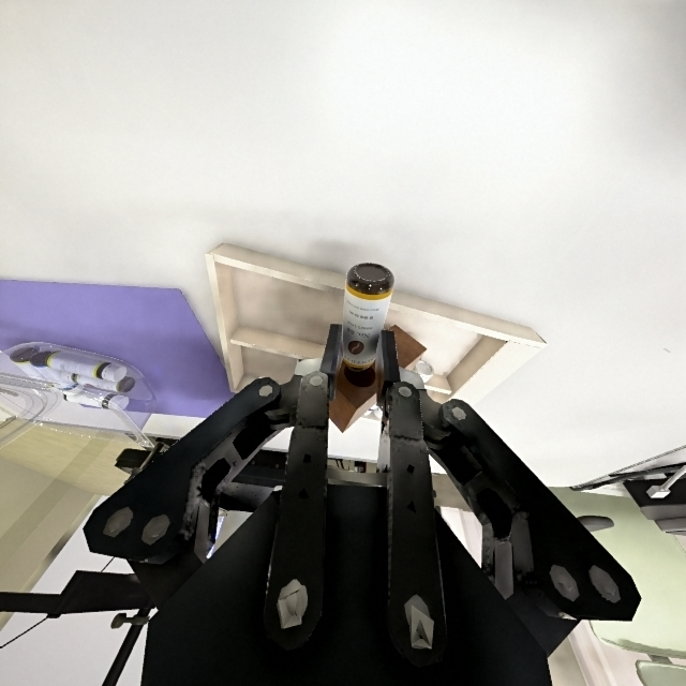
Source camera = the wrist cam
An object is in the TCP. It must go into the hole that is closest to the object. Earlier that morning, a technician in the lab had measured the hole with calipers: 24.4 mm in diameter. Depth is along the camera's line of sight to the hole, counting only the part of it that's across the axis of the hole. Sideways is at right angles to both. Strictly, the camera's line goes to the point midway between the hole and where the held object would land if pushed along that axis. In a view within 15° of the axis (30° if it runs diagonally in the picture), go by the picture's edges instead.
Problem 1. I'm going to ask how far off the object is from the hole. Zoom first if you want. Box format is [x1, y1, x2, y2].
[260, 230, 450, 420]
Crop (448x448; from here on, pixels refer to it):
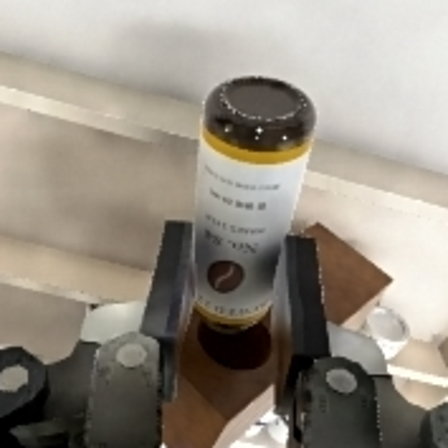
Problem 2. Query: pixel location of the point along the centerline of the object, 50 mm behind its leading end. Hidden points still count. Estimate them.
(249, 175)
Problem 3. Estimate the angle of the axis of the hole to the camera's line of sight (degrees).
42.2°
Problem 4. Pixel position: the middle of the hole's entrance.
(235, 336)
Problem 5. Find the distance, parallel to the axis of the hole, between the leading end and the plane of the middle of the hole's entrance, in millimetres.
8.8 mm
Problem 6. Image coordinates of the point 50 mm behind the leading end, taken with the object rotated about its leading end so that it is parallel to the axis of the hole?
(290, 174)
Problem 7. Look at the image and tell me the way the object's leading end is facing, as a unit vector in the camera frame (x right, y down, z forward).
[-0.06, 0.68, 0.73]
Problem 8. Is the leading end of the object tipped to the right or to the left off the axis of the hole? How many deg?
right, 9.5°
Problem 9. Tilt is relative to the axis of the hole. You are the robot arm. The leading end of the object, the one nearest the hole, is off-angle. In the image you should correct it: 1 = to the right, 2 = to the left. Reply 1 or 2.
2
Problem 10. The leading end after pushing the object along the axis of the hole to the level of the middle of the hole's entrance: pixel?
(218, 329)
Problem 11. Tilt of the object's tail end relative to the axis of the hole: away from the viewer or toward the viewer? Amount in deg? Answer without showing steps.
toward, 6.9°
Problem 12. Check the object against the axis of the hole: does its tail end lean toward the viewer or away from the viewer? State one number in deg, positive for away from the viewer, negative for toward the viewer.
-6.9
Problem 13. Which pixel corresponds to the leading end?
(227, 311)
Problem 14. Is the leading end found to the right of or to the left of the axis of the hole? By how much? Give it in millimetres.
left, 5.4 mm
